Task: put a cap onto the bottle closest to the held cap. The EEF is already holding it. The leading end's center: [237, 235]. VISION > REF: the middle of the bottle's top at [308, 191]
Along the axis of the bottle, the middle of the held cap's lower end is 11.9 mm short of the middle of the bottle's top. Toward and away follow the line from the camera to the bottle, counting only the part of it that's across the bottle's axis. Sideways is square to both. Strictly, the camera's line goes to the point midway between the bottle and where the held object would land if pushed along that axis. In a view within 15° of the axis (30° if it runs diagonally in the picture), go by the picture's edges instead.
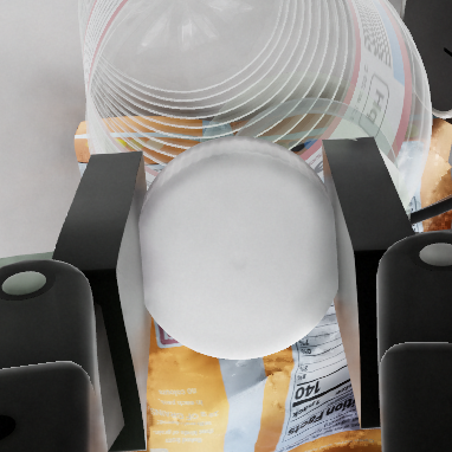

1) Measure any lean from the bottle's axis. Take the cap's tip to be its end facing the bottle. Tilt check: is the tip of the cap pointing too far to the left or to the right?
right
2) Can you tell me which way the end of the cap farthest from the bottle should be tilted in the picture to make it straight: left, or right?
Right
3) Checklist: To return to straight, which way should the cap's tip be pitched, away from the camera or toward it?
The tip should be pitched 12° toward the camera.
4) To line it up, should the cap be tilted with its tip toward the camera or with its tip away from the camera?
Tilt it 12° with its tip toward the camera.
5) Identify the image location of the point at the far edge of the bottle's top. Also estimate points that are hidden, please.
[346, 266]
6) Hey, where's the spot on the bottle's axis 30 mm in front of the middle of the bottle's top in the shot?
[367, 283]
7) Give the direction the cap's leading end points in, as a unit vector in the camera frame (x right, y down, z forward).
[-0.03, -0.12, 0.99]
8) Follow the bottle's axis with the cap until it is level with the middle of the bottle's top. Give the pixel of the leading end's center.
[224, 202]
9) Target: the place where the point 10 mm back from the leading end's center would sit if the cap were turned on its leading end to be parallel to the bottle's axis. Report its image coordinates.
[250, 268]
